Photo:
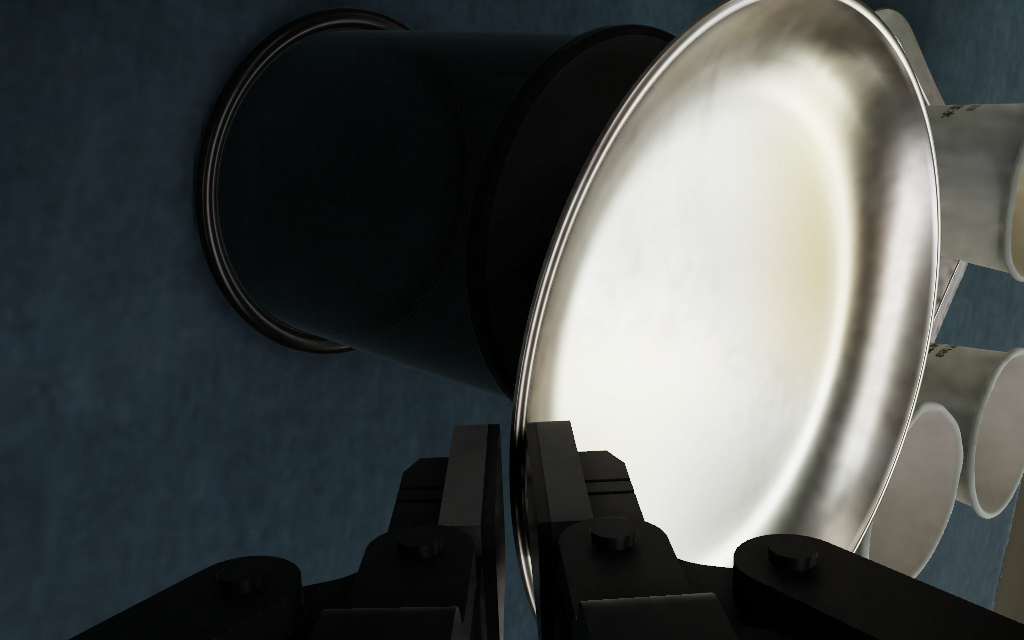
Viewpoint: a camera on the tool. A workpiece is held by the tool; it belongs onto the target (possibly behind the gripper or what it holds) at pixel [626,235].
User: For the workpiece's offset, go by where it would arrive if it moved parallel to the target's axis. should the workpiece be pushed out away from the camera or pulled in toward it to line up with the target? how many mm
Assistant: pulled in toward the camera, 8.0 mm
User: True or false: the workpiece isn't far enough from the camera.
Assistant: False
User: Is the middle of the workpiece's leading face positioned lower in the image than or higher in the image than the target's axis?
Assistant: Lower
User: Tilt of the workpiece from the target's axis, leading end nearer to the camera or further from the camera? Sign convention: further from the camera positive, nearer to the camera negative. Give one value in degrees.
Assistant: 1
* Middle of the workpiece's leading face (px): (716, 348)
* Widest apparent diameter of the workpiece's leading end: 548 px
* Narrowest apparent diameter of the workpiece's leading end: 300 px
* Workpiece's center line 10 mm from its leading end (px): (759, 360)
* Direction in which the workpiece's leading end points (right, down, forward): [-0.70, -0.21, 0.68]
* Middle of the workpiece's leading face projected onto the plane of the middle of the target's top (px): (628, 324)
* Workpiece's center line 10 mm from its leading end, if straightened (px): (759, 360)
